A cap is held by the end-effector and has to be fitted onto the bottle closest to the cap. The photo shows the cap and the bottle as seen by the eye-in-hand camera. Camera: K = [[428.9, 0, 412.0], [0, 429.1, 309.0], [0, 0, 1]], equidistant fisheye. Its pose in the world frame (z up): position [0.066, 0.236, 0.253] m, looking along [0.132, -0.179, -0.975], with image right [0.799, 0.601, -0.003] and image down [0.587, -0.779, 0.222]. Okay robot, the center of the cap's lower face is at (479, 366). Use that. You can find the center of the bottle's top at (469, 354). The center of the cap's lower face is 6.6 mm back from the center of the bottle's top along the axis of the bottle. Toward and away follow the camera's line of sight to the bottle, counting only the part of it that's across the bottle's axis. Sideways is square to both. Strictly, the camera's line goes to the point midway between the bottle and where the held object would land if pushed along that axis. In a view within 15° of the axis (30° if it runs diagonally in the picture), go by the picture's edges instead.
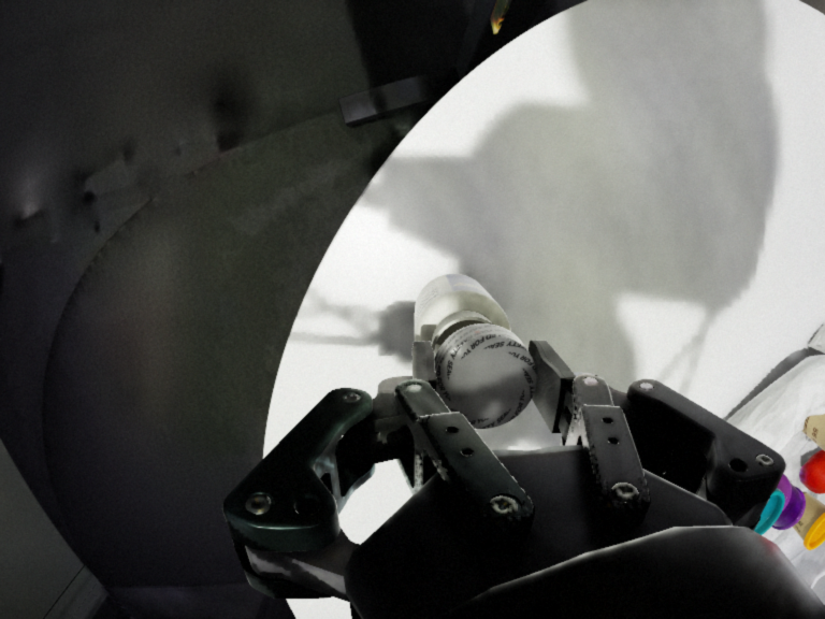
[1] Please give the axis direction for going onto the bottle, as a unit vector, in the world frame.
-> [0.00, 0.00, -1.00]
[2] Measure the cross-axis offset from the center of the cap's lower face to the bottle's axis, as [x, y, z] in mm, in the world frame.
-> [-4.4, 0.1, 0.0]
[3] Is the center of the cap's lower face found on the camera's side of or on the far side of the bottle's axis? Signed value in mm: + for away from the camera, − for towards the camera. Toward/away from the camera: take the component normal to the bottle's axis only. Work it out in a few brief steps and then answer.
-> Leading end at (479, 366), bottle at (469, 354)
Gap along the axis ≈ 6.6 mm
Pushed straight on, it lands at (477, 360)
Its miss has a component of 8.5 px away from the camera
Scale that way ≈ 2.2 px/mm
Offset = 8.5 / 2.2 = 3.9 mm
Answer: 3.9
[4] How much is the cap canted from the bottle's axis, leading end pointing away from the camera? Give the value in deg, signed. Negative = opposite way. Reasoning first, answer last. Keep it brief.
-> If it were straight, the cap would be seen about 22° from end-on
It's seen about 26° from end-on
Its tail end leans 26 - 22 = 4° away from the camera, so its leading end points towards the camera
Answer: -4
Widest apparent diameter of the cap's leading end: 90 px
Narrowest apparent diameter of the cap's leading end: 80 px
